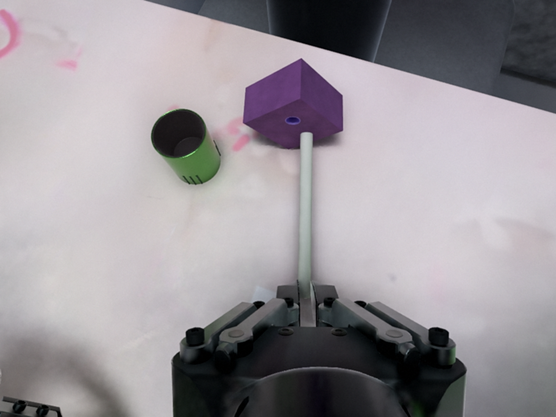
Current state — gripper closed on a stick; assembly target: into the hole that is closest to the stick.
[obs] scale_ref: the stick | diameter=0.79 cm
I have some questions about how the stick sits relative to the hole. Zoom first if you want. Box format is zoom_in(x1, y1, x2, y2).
zoom_in(260, 100, 360, 200)
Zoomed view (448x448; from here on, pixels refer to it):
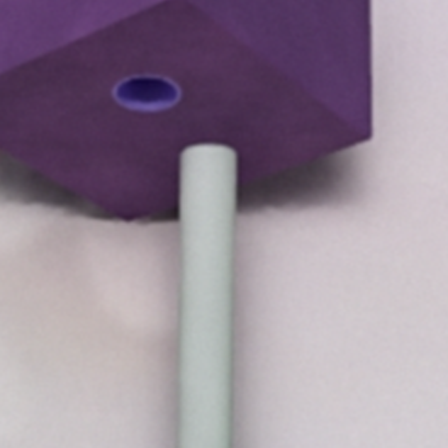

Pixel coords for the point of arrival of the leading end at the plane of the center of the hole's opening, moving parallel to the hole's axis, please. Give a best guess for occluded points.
[209, 120]

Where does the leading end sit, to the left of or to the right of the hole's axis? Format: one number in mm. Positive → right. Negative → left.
9.0

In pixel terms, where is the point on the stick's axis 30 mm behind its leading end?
[205, 357]

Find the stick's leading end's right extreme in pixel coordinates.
[236, 152]

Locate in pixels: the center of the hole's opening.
[146, 93]

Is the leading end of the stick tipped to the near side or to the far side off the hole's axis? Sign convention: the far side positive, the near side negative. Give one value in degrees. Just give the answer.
-12

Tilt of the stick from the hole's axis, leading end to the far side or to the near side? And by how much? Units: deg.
near side, 12 degrees

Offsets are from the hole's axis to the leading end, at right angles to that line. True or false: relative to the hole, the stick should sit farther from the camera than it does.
False

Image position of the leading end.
[208, 151]

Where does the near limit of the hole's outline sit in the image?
[146, 76]

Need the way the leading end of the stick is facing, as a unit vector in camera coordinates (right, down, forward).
[0.02, -0.99, 0.10]

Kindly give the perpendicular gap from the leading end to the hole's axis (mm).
11.5 mm
